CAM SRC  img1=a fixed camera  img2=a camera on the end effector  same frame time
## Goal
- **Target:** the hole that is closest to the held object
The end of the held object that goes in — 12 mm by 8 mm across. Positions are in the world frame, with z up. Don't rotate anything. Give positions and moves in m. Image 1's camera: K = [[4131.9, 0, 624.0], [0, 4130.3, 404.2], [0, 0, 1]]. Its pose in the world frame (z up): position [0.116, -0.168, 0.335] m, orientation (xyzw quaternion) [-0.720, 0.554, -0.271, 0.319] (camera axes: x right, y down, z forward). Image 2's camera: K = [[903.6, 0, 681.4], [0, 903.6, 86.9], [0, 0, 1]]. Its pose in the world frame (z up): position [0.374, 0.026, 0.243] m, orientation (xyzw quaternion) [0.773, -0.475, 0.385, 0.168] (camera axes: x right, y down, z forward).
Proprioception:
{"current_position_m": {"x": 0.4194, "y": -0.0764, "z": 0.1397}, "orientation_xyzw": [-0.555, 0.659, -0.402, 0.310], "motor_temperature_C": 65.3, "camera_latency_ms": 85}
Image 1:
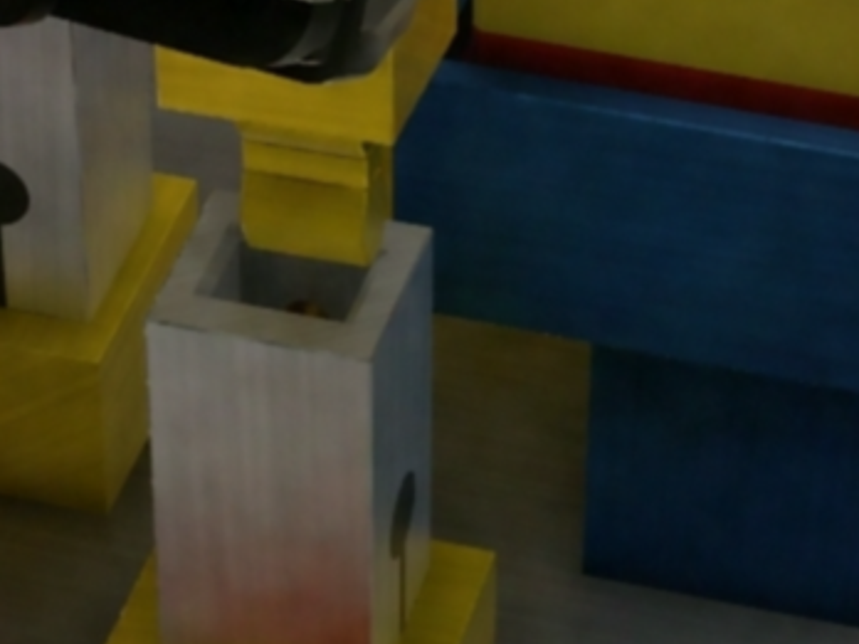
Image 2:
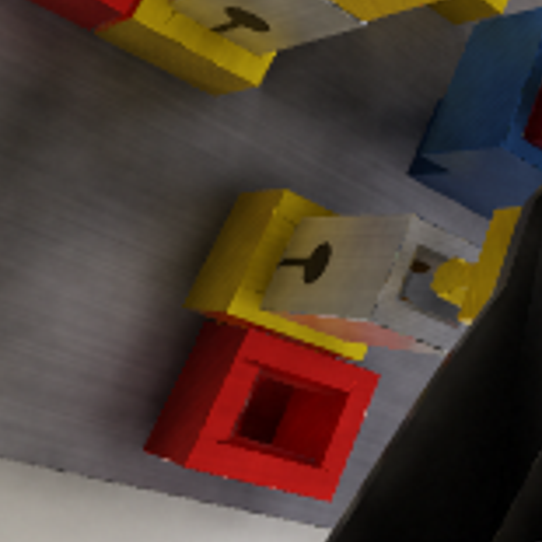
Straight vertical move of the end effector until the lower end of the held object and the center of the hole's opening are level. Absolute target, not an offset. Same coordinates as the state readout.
{"x": 0.4194, "y": -0.0764, "z": 0.1366}
